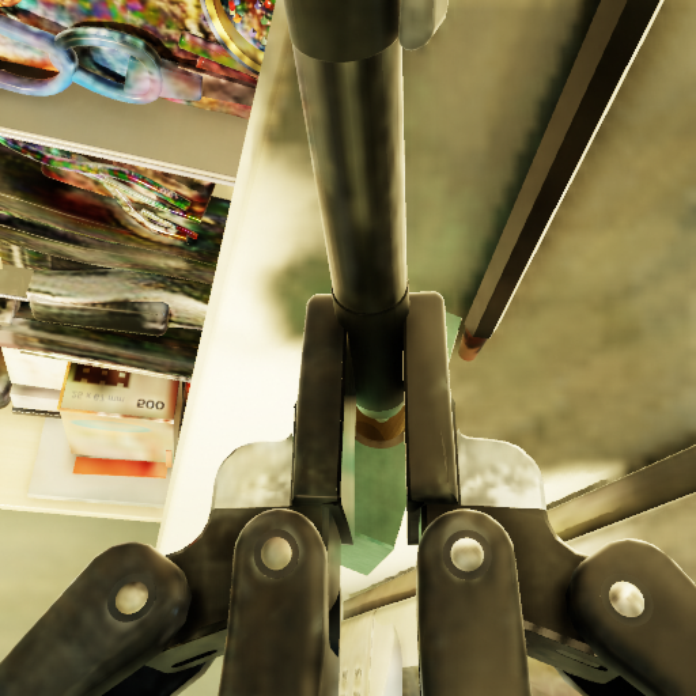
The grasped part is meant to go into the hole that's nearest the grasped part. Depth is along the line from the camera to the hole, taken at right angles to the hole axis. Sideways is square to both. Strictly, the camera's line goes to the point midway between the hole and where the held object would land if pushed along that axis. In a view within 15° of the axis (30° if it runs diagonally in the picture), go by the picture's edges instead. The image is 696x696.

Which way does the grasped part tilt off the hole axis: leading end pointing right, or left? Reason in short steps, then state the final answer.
Leading end at x=382, y=417
50 mm back along its center line: x=367, y=257
If it were straight, that would be at x=457, y=281
The difference has a component of 90.5 px left
At about 6.79 px/mm, that's 90.5 / 6.79 = 13.3 mm
Its rear end leans asin(13.3 / 50) = 15° that way, so its leading end points right
Answer: Right
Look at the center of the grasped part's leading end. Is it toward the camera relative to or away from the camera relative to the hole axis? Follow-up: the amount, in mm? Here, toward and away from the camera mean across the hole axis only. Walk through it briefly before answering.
Leading end at x=382, y=417, hole at x=377, y=411
Gap along the axis ≈ 2.7 mm
Pushed straight in, it lands at x=379, y=422
Its miss has a component of 8.6 px toward the camera
Scale that way ≈ 4.18 px/mm
Offset = 8.6 / 4.18 = 2.1 mm
Answer: 2.1 mm toward
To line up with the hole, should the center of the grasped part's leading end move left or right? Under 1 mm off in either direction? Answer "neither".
Left
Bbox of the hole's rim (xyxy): [346, 383, 407, 441]
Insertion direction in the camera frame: [-0.18, 0.49, 0.86]
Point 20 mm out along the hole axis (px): x=400, y=369
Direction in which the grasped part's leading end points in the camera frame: [0.09, 0.56, 0.82]
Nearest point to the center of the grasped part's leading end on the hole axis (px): x=380, y=406
